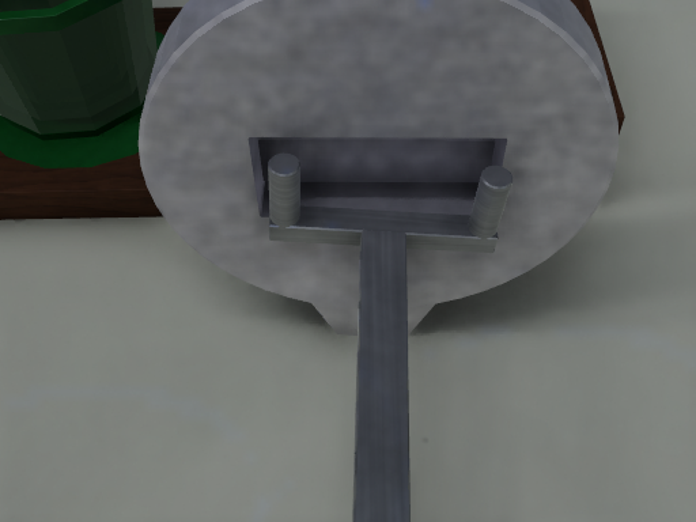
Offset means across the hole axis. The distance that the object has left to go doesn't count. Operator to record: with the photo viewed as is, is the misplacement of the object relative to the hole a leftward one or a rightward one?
Rightward
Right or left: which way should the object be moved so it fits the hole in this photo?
left
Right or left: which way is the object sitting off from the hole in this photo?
right
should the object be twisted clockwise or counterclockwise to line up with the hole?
counterclockwise
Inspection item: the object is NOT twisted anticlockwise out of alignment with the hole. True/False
True
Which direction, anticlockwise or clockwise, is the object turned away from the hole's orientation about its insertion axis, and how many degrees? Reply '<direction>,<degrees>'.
clockwise,4
